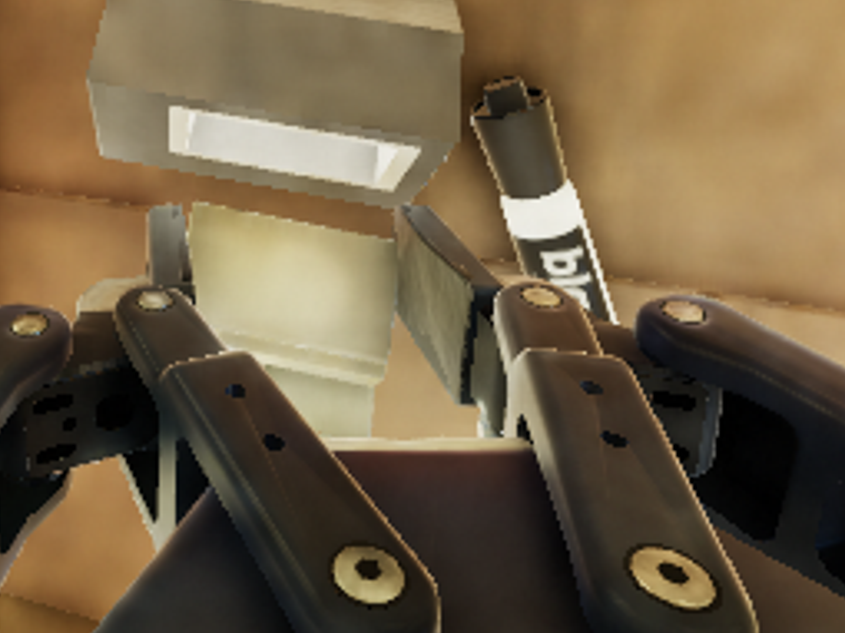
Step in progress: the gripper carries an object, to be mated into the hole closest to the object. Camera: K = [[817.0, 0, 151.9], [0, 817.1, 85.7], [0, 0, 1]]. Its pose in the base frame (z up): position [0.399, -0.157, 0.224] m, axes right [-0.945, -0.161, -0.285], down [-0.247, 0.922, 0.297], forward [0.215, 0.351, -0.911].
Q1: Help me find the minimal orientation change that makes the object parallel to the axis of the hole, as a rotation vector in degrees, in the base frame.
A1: [-1, -1, 1]
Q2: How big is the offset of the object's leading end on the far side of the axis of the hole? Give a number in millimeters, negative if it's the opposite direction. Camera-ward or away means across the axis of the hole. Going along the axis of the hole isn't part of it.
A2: 2.1
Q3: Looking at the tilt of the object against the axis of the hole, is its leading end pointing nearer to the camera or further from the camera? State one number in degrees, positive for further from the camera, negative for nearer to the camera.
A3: 1
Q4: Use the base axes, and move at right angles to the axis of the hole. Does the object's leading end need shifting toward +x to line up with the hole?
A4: yes
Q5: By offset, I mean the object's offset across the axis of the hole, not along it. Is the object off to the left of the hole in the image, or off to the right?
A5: It's off to the right.
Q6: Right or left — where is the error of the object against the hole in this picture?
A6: Right
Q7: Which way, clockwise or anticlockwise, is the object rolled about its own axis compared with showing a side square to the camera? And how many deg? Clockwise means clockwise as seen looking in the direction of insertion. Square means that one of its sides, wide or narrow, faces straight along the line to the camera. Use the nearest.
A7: clockwise, 5°
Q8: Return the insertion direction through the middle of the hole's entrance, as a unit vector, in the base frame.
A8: [0.13, -0.67, -0.73]
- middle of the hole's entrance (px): (285, 150)
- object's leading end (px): (291, 233)
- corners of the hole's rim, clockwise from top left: (188, 113), (398, 149), (375, 184), (186, 151)
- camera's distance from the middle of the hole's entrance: 18.4 cm
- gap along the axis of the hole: 18.2 mm
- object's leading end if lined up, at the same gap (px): (275, 228)
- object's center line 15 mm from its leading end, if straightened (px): (282, 303)
